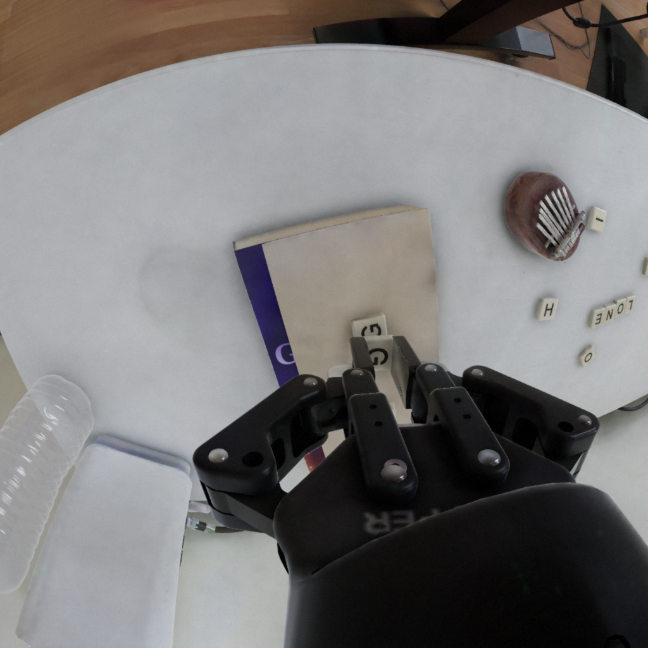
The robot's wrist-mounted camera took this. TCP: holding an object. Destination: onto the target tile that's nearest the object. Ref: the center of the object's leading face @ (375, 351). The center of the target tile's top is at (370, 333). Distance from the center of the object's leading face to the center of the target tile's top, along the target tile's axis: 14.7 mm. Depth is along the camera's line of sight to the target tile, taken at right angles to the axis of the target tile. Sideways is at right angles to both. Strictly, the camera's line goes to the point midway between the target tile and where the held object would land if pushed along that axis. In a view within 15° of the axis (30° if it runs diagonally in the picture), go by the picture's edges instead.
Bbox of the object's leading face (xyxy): [357, 334, 393, 367]
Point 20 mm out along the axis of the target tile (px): (379, 351)
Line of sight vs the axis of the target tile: 31°
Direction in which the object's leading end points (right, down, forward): [-0.02, -0.45, 0.89]
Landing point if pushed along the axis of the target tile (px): (369, 337)

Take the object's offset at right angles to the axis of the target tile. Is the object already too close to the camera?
No

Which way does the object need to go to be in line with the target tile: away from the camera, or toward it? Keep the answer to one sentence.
It needs to go toward the camera.

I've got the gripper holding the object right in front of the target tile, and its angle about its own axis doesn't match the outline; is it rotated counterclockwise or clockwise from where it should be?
It's rotated 8° clockwise from where it should be.

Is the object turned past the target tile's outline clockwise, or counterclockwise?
clockwise

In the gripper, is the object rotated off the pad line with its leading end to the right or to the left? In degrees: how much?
0°

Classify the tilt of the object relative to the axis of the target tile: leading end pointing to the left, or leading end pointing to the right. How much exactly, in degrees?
5° right
